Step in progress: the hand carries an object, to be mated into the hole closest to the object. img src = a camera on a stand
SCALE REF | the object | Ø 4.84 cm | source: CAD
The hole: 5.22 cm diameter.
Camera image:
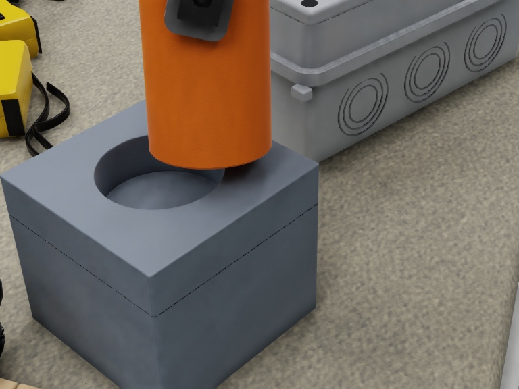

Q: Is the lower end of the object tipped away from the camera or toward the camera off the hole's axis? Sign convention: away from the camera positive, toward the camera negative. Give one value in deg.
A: -13
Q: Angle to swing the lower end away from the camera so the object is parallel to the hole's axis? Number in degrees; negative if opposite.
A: 13
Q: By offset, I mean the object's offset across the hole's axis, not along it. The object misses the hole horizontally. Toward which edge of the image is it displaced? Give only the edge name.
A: right
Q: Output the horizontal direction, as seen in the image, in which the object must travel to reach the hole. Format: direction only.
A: left
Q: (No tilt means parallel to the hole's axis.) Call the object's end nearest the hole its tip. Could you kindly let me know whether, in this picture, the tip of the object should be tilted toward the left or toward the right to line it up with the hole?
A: The tip should be tilted toward the right.
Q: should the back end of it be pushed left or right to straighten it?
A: left
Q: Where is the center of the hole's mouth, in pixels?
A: (159,169)
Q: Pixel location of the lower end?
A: (210,146)
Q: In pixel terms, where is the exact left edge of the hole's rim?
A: (93,174)
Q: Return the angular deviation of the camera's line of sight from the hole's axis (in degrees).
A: 55 degrees
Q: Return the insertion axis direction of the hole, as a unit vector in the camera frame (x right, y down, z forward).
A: [0.02, 0.80, 0.60]
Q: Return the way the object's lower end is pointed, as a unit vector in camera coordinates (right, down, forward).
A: [0.02, 0.92, 0.40]
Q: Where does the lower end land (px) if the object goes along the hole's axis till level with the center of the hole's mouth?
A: (211,167)
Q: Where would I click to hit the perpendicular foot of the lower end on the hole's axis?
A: (157,148)
